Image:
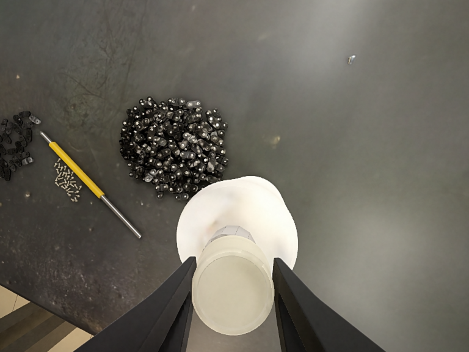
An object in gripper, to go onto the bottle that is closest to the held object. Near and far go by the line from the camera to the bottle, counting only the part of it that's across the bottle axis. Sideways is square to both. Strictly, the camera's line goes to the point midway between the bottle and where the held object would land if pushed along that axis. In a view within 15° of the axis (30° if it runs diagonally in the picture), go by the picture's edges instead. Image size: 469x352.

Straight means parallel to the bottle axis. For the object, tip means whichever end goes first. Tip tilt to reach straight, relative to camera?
8.7° toward the camera.
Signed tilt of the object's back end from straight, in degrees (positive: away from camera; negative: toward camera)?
-8.7°
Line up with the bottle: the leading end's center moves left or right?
left
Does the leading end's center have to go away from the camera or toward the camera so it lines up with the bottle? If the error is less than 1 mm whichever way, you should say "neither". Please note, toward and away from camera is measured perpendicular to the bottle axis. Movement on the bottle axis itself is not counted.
neither
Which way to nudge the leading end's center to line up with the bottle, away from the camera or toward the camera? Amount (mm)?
toward, 0.5 mm
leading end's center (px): [233, 271]
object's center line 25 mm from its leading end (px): [232, 292]
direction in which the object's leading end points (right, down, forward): [0.01, 0.09, 1.00]
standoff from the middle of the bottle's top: 8.3 mm
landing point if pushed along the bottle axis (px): [235, 265]
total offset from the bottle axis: 5.3 mm
